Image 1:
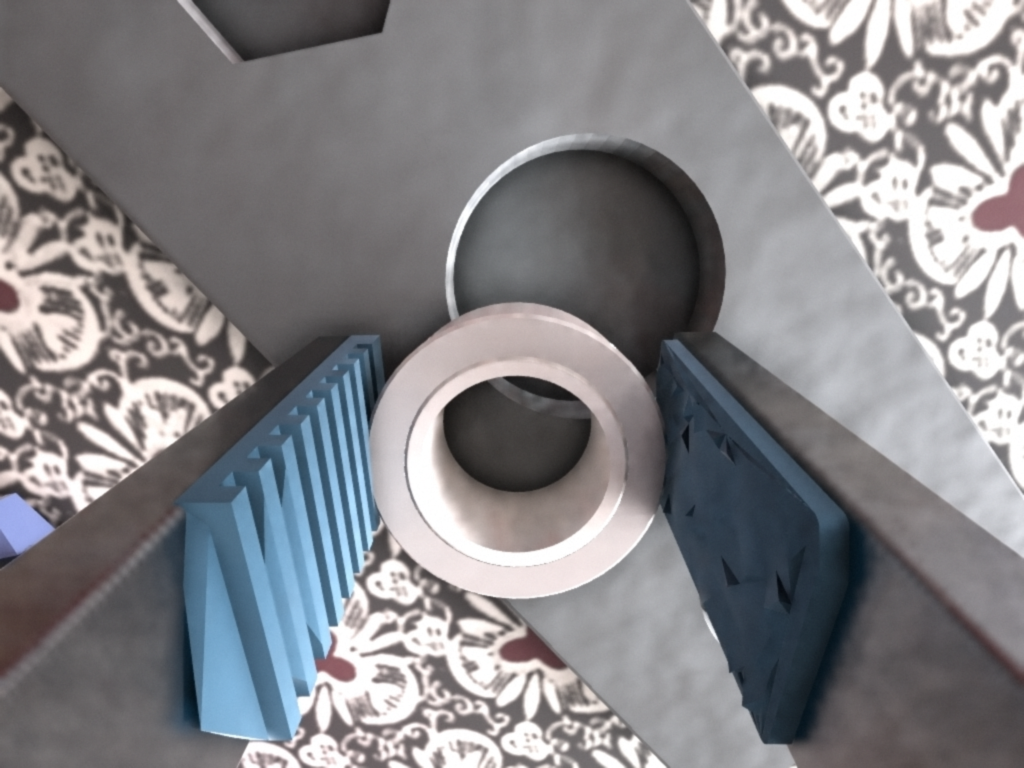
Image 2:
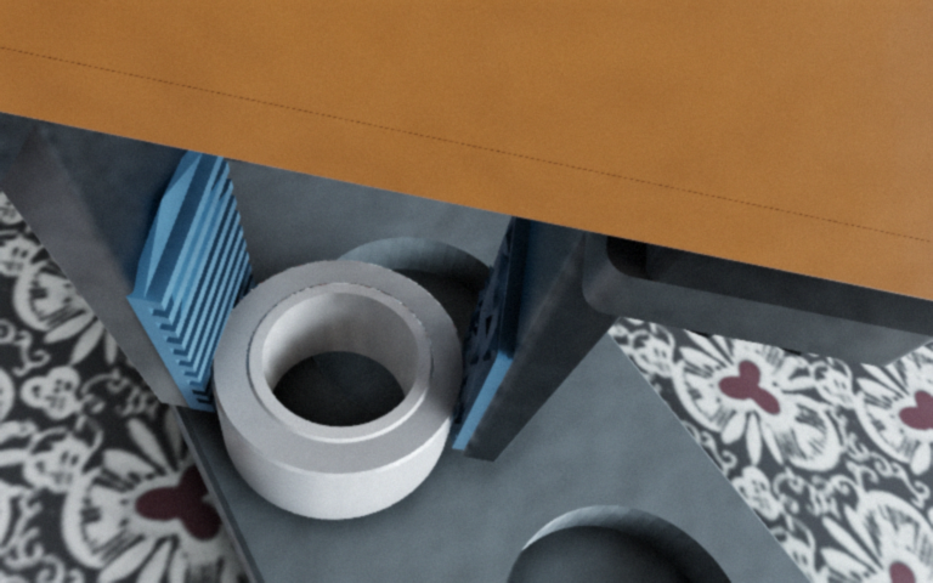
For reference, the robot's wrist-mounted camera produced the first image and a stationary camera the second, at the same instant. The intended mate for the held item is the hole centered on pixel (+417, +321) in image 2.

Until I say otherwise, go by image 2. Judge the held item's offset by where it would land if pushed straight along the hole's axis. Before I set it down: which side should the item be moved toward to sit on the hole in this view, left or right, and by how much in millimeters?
Right, 11 millimeters
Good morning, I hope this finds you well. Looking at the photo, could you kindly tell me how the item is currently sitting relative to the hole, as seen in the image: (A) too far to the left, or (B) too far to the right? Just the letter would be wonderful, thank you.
A
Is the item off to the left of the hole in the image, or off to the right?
It's off to the left.
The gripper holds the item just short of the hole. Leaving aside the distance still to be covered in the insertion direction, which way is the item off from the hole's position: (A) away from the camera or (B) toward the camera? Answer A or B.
B
